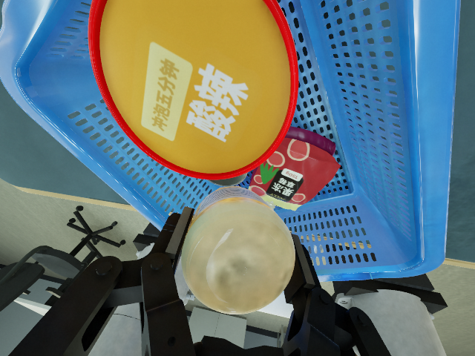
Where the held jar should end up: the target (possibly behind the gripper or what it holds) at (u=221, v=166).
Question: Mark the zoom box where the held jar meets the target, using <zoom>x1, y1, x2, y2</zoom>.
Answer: <zoom>110, 106, 360, 356</zoom>
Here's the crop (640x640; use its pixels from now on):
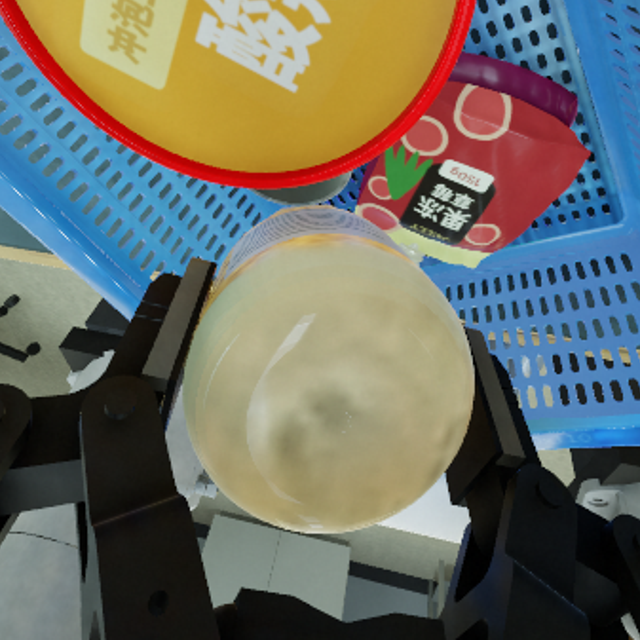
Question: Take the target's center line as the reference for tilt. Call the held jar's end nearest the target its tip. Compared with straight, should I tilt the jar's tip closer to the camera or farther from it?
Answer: Closer to the camera.
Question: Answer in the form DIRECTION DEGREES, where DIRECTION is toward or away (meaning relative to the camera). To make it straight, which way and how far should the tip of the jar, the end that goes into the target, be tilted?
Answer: toward 35
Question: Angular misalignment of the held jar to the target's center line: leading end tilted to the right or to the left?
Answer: Left
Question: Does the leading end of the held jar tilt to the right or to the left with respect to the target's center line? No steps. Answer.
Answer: Left
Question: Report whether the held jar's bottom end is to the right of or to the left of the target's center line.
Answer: Right
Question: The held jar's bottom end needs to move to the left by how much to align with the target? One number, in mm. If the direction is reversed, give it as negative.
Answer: 30.5
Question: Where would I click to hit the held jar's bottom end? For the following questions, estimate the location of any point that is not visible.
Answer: (311, 289)
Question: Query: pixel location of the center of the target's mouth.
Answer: (285, 153)
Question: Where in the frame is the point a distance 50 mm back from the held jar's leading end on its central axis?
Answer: (325, 356)
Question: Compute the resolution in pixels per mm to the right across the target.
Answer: 2.0
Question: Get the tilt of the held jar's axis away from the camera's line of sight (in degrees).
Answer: 20°
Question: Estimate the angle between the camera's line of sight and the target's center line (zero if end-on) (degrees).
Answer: 38°
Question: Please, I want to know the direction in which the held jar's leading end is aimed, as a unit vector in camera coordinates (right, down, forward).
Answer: [-0.10, -0.13, 0.99]
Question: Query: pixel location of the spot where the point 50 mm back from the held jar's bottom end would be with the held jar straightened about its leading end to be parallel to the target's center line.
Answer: (272, 427)
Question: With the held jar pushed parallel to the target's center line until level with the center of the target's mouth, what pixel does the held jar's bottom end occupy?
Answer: (347, 163)
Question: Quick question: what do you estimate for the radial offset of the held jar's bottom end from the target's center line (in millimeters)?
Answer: 31.6 mm
